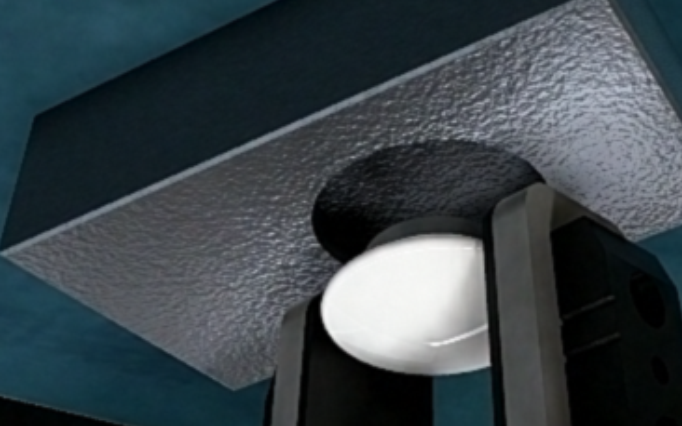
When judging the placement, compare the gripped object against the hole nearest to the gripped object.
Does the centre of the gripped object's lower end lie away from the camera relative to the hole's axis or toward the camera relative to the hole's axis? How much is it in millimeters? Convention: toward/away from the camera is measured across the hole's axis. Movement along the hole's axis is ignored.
Toward, 2.6 mm

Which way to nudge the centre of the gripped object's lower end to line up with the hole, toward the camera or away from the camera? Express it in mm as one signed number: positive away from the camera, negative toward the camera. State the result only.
+2.6

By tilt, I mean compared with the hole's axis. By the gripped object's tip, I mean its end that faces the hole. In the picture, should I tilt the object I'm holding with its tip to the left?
Yes

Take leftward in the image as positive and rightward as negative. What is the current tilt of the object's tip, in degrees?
-3°

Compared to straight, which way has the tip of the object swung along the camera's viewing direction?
Away from the camera
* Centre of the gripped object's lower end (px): (437, 262)
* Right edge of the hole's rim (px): (551, 204)
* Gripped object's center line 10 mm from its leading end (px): (438, 330)
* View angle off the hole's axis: 55°
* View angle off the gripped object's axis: 54°
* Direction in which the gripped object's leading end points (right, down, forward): [-0.06, -0.66, 0.75]
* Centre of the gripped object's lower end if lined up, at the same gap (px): (437, 273)
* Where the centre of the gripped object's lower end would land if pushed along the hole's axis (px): (432, 204)
